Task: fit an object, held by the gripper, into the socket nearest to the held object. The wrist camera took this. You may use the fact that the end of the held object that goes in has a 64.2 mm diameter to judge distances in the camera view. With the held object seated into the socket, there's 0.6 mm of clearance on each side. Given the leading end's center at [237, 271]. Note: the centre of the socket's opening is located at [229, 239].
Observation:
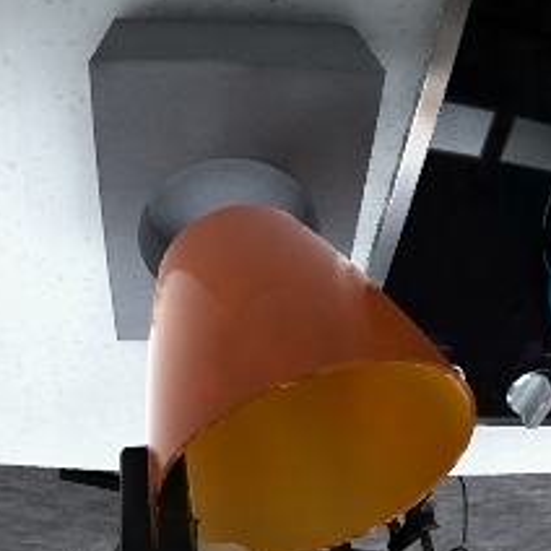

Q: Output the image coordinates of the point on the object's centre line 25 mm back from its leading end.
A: [259, 324]
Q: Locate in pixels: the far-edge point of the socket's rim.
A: [232, 307]
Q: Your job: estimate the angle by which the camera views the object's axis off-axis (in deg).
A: 40°
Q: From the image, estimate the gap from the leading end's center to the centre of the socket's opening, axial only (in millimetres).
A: 29.4 mm
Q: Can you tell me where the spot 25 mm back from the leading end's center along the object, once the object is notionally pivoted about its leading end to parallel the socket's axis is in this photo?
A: [239, 326]
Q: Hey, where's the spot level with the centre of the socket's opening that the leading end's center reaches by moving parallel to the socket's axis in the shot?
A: [234, 219]
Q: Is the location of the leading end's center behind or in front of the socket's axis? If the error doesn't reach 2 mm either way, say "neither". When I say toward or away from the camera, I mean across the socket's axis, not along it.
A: In front
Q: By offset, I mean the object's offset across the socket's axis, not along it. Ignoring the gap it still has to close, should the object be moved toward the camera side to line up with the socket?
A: No
